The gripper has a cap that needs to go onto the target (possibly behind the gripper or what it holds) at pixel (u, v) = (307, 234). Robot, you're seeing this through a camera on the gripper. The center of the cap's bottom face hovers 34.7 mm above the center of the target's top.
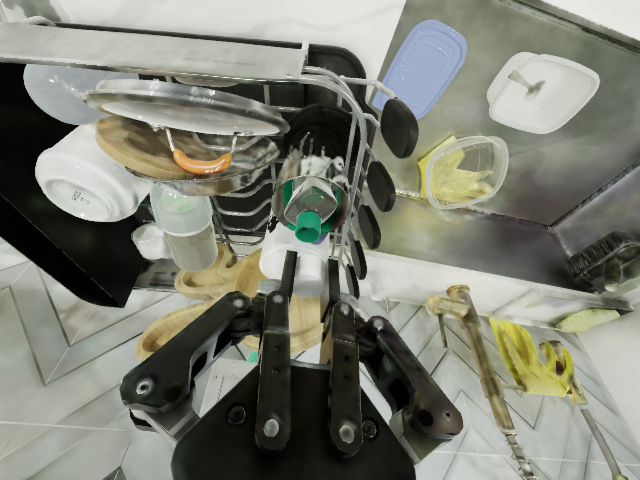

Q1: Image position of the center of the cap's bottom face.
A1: (307, 266)

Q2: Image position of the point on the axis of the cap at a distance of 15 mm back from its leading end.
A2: (307, 283)

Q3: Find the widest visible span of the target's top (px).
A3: 25 px

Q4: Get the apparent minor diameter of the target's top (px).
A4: 17 px

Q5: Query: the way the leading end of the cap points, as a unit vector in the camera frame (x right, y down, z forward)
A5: [-0.01, -0.63, 0.78]

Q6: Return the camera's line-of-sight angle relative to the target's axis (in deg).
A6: 48°

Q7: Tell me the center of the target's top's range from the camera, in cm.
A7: 21.0 cm

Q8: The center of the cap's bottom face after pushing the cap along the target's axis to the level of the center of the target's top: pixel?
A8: (311, 229)

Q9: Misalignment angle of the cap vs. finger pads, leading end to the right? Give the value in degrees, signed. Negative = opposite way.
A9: -1

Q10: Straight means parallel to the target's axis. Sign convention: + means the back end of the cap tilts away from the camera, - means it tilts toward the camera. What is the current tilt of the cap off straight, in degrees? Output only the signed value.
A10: -11

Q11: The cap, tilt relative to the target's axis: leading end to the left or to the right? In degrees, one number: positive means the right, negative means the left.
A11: -2

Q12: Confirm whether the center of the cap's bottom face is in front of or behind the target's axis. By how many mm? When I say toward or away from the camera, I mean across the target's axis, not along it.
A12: In front, 6 mm

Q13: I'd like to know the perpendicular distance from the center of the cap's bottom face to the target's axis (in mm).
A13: 6 mm
